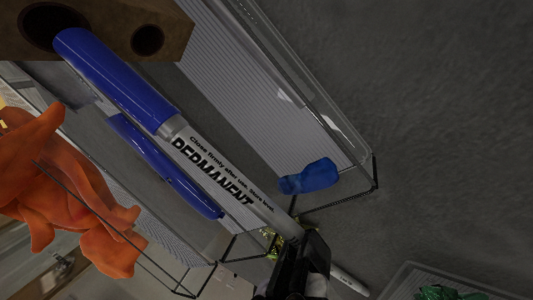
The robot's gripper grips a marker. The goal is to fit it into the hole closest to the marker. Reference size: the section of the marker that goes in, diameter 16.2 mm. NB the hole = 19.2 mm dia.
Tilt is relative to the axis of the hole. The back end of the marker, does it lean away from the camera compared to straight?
Yes

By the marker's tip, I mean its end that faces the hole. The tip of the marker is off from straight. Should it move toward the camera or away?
away

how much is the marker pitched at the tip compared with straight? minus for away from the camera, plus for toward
+9°

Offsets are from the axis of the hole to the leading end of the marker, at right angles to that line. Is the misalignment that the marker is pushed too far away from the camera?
Yes

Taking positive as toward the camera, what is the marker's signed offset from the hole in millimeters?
-2.1 mm
